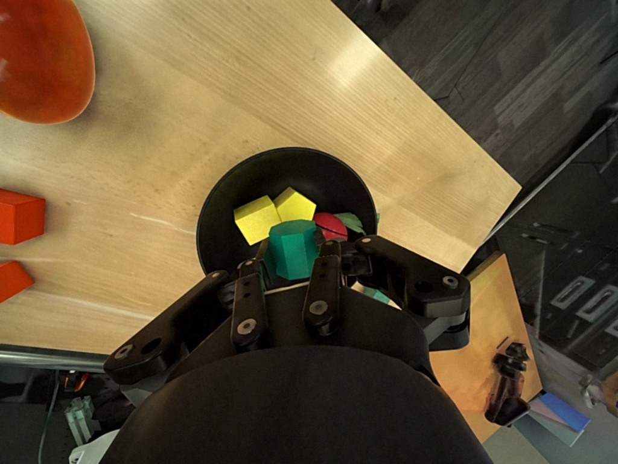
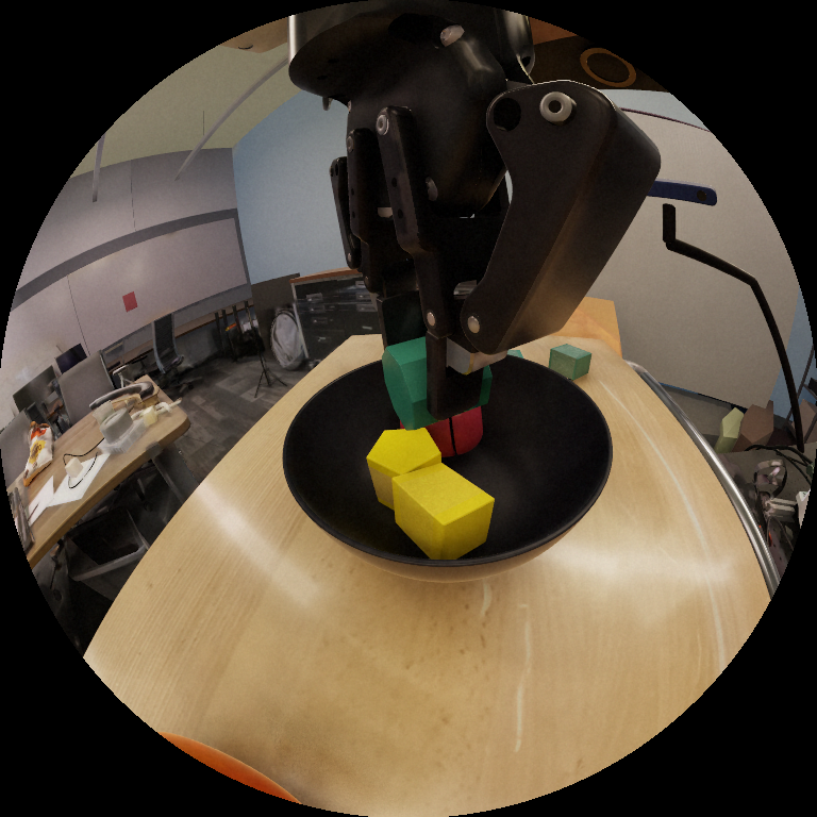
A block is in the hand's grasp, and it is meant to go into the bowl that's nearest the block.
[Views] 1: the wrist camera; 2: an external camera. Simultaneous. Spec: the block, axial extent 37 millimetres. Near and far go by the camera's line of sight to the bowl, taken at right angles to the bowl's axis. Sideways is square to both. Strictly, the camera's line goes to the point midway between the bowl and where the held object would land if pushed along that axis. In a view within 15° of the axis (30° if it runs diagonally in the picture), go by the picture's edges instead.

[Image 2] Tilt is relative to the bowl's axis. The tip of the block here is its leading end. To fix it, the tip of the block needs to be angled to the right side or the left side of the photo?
It needs to be angled to the right side.

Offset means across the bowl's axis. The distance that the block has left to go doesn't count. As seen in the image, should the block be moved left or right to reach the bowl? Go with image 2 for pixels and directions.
Right

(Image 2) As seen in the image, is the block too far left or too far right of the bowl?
Too far left

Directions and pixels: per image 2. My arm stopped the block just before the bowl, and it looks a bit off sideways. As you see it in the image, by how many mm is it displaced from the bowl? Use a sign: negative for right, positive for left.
+6.1 mm

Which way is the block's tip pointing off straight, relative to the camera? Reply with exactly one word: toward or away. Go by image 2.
away

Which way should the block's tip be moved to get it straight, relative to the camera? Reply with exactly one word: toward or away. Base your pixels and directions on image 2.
toward

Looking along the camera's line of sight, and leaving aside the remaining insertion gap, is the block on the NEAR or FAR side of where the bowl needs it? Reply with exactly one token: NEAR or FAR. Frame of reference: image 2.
NEAR

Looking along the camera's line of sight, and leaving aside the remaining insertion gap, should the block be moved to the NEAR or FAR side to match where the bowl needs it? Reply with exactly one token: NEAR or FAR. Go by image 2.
FAR

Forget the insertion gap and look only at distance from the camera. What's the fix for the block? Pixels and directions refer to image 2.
Move it away from the camera.
